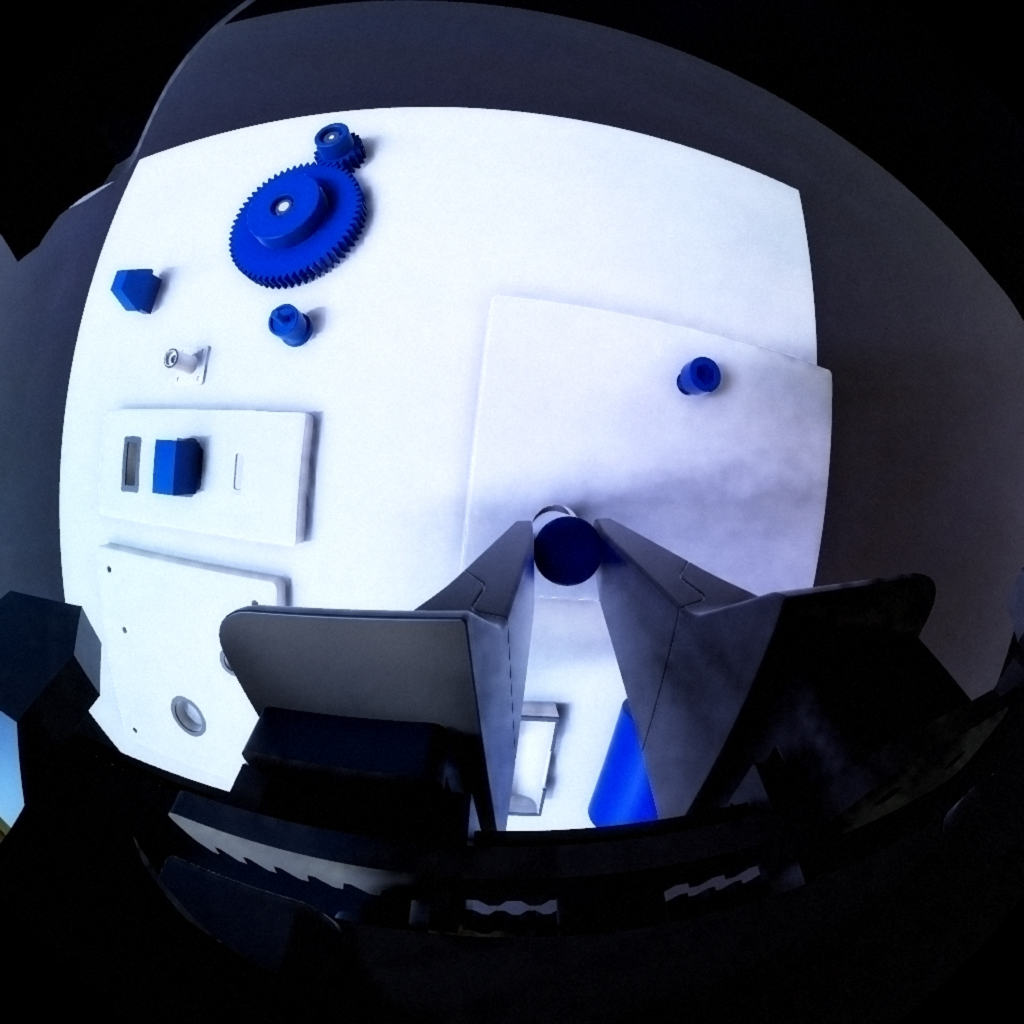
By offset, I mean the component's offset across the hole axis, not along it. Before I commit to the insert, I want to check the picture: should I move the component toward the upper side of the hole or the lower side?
Move it toward the upper side in the picture.
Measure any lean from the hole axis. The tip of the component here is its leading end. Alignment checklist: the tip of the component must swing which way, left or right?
left
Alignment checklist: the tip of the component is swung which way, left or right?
right
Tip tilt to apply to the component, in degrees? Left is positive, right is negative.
+4°
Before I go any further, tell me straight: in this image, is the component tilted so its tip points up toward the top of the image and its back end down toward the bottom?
No
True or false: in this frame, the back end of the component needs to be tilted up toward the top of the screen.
False
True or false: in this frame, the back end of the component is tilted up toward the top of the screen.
True
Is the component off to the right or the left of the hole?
It's off to the left.
